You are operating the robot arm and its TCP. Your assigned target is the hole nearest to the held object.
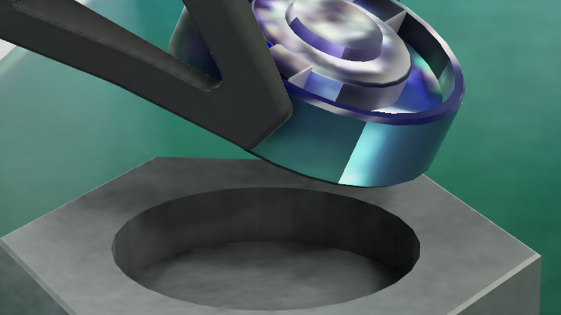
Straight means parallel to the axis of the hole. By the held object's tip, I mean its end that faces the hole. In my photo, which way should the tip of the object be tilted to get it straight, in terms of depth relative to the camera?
Toward the camera
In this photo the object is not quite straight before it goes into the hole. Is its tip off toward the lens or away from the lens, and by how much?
Away from the lens, 10°
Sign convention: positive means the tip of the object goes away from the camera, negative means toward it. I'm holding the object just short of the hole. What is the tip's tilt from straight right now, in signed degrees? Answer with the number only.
10
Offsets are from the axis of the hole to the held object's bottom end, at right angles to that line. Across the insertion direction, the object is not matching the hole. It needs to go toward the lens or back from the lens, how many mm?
Toward the lens, 24 mm.
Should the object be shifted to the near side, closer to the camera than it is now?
Yes
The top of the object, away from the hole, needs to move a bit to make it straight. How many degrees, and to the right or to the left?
21° to the left
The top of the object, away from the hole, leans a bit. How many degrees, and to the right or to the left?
21° to the right
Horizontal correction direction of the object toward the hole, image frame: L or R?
L
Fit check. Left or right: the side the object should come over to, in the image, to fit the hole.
Left
